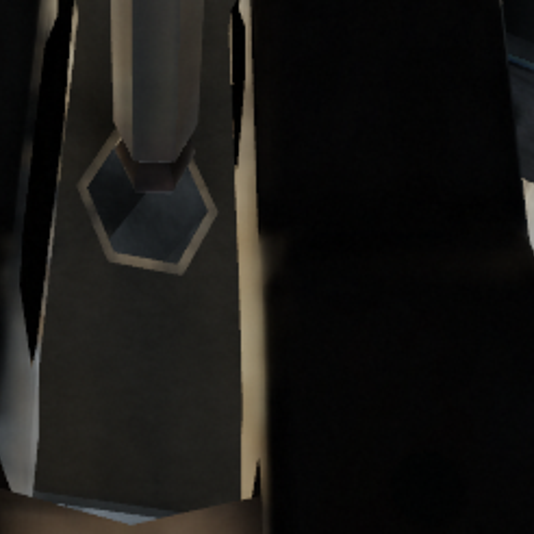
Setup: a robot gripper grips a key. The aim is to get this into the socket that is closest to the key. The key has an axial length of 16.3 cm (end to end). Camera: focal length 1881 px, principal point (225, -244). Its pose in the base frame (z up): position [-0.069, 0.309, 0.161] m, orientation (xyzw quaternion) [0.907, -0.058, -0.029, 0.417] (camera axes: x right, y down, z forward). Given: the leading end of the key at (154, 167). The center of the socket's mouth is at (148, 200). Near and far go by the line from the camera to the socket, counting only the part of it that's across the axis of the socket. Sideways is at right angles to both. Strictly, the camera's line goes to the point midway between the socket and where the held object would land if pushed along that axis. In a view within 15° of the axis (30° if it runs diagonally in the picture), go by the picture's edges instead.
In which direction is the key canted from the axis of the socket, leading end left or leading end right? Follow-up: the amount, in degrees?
15° right
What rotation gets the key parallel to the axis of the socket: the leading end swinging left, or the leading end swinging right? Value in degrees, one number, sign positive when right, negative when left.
-15
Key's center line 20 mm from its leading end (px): (157, 82)
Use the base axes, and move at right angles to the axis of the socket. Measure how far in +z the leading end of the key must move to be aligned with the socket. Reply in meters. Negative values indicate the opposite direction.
0.0036
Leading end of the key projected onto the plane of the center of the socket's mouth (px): (151, 171)
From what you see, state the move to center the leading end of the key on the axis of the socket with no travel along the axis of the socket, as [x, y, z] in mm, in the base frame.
[-0.2, 0.1, 3.6]
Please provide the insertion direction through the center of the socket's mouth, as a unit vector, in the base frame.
[-0.50, -0.87, 0.00]
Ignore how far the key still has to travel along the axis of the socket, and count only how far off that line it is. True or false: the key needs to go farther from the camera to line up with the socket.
False
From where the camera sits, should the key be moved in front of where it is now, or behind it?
in front
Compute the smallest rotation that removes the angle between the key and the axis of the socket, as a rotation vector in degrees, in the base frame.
[-2, 1, -20]
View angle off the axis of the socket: 33°
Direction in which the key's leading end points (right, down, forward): [-0.04, 0.62, 0.79]
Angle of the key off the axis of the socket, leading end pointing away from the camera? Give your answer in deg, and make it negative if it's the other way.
13
